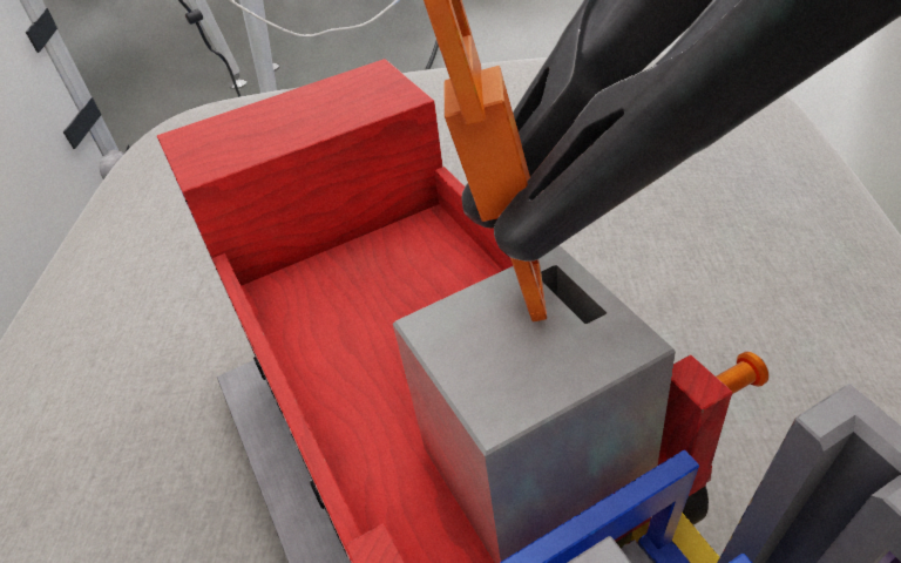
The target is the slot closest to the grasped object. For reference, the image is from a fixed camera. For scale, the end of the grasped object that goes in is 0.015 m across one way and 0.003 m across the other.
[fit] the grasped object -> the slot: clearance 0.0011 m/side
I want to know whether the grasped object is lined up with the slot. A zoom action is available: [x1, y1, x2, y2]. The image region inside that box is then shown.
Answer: [310, 20, 710, 420]
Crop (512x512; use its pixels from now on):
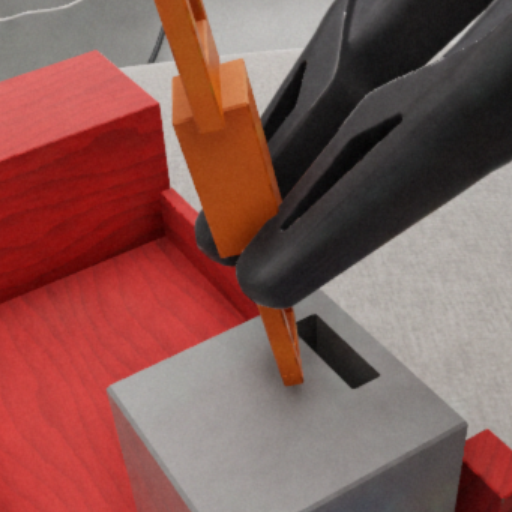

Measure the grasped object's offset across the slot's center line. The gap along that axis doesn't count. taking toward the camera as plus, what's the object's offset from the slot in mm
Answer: +1.2 mm

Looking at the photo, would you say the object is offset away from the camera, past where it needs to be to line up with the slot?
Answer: No

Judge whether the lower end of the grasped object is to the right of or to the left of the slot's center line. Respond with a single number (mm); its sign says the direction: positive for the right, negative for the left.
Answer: -6.6

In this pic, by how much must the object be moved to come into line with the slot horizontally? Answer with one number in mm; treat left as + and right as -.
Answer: -6.6 mm

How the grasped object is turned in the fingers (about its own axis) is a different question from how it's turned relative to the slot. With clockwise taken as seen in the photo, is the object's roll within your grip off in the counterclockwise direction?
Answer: No

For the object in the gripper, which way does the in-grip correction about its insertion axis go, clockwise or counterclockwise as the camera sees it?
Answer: counterclockwise

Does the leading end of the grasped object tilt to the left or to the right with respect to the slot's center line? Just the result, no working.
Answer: right

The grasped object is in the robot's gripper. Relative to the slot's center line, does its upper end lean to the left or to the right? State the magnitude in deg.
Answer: left, 10°

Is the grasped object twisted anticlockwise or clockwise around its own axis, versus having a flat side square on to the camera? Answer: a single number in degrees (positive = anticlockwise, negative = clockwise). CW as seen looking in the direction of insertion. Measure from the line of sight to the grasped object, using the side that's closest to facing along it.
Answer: -8

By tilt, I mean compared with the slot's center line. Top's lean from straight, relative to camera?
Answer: 5° toward the camera.

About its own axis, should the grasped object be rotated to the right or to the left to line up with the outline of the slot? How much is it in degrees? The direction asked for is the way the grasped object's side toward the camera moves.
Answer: right, 29°
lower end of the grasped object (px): (289, 348)
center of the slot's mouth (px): (333, 349)
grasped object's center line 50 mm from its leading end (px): (202, 70)
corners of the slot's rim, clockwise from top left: (288, 325), (315, 313), (381, 375), (353, 390)
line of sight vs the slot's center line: 45°
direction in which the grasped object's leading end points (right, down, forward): [0.29, 0.65, 0.71]
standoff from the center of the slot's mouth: 1.7 mm
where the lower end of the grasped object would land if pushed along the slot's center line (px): (290, 356)
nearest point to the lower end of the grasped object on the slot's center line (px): (333, 342)
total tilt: 11°
